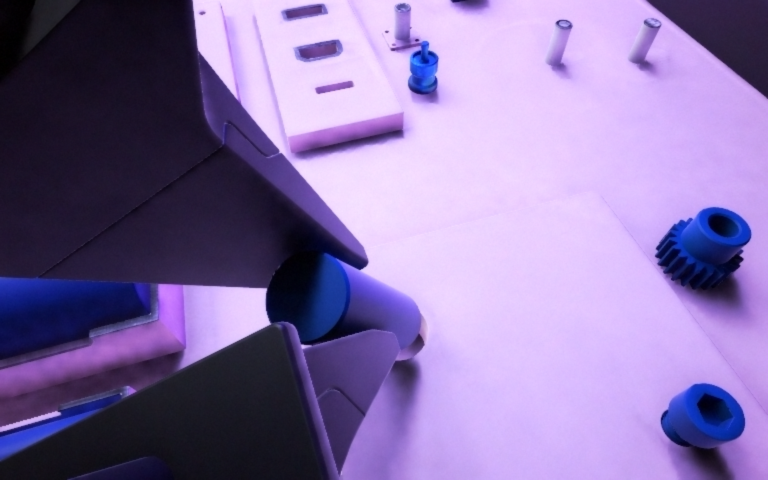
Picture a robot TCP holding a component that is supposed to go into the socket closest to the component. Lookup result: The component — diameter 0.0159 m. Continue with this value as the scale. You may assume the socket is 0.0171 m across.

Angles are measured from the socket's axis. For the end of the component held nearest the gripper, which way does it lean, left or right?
left

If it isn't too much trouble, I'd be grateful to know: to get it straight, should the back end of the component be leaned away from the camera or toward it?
Away

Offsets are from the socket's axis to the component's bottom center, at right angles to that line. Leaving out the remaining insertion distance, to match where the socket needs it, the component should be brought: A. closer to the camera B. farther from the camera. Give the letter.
B

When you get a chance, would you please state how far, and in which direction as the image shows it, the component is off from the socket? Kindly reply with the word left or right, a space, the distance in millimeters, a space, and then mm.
left 1.4 mm

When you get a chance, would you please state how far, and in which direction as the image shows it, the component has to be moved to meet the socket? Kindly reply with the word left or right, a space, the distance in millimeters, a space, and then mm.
right 1.4 mm
